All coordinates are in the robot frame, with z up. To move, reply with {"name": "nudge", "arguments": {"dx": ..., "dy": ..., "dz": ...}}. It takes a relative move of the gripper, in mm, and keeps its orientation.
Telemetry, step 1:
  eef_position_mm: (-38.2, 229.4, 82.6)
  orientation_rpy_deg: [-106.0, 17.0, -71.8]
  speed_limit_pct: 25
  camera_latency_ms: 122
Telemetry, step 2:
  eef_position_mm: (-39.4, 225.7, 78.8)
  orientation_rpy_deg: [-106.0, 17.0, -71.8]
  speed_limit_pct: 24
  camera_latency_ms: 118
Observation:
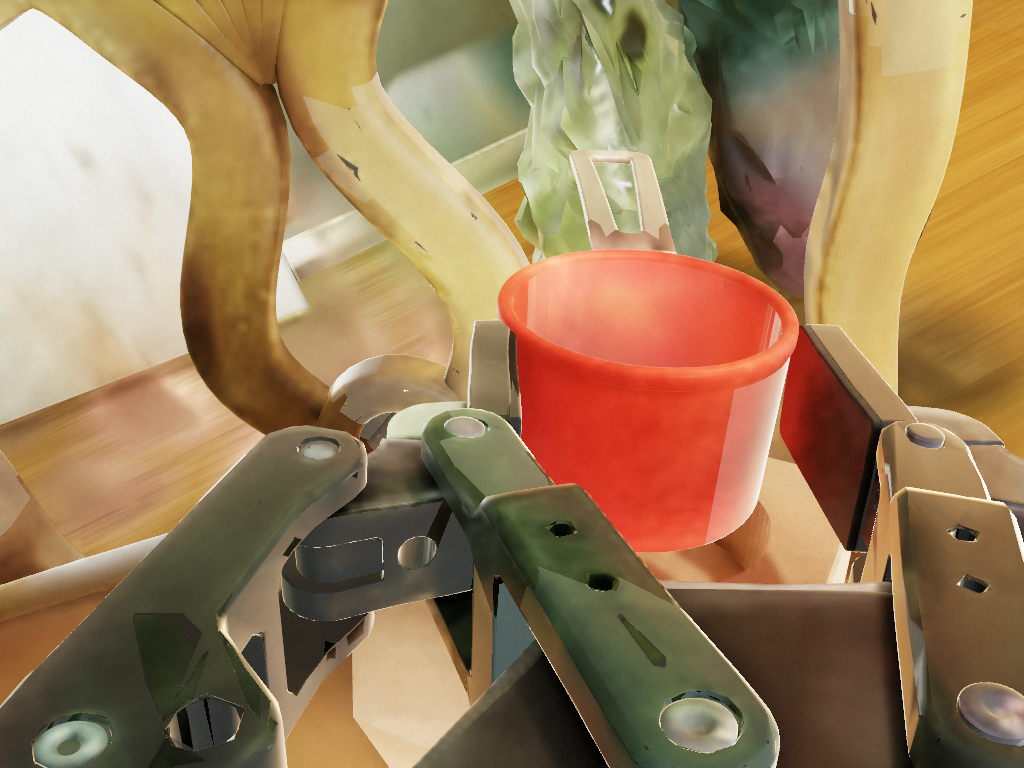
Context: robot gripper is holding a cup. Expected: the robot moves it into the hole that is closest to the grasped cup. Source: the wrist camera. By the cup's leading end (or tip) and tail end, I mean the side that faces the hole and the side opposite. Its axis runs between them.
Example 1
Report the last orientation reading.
[-106.0, 17.0, -71.8]
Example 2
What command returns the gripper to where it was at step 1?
{"name": "nudge", "arguments": {"dx": 1.2, "dy": 3.7, "dz": 3.8}}
